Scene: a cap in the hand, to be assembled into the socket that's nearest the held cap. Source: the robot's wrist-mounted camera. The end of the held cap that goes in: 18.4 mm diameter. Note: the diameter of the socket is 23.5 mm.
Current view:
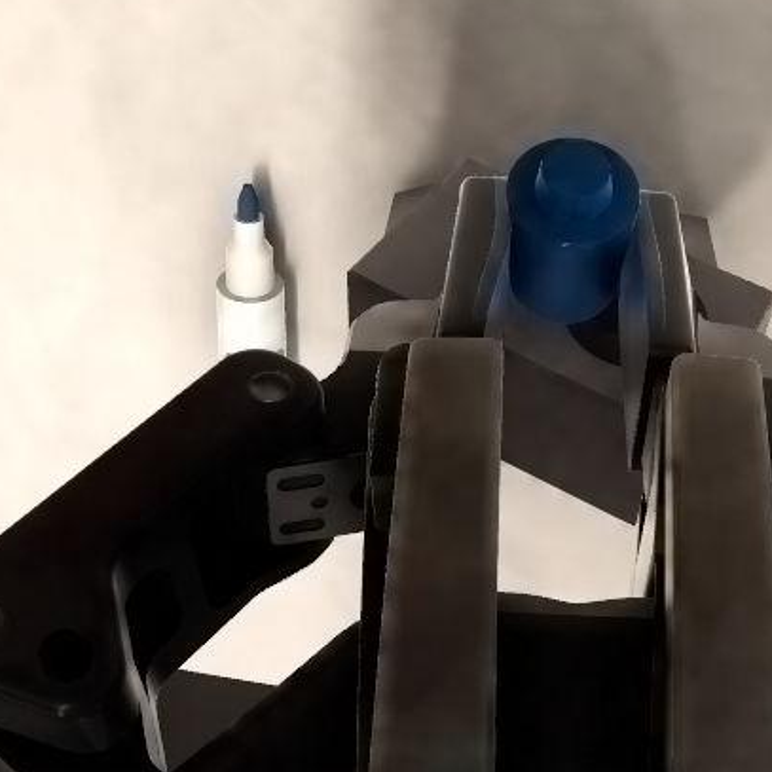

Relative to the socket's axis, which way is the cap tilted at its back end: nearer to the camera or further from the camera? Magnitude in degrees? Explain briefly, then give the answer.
If it were straight, the cap would be seen about 45° from end-on
It's seen about 32° from end-on
Its back end leans 45 - 32 = 13° nearer to the camera, so its leading end points further from the camera
Final answer: Nearer, 13 degrees
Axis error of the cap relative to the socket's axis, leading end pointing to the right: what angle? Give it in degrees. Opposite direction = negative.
0
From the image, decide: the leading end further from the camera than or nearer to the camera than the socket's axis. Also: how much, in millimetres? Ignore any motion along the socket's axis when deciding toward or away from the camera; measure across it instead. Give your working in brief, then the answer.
Leading end at (563, 278), socket at (636, 314)
Gap along the axis ≈ 7.9 mm
Pushed straight in, it lands at (558, 313)
Its miss has a component of 11.8 px nearer to the camera
Scale that way ≈ 4.48 px/mm
Offset = 11.8 / 4.48 = 2.6 mm
Final answer: Nearer, 2.6 mm
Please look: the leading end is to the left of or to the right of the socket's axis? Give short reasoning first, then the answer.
Leading end at (563, 278), socket at (636, 314)
Gap along the axis ≈ 7.9 mm
Pushed straight in, it lands at (558, 313)
Its miss has a component of 76.9 px to the left
Scale that way ≈ 6.26 px/mm
Offset = 76.9 / 6.26 = 12.3 mm
Final answer: Left
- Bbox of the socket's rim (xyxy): [563, 263, 708, 369]
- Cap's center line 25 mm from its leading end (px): (574, 184)
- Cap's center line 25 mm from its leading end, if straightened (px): (580, 154)
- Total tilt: 14 degrees
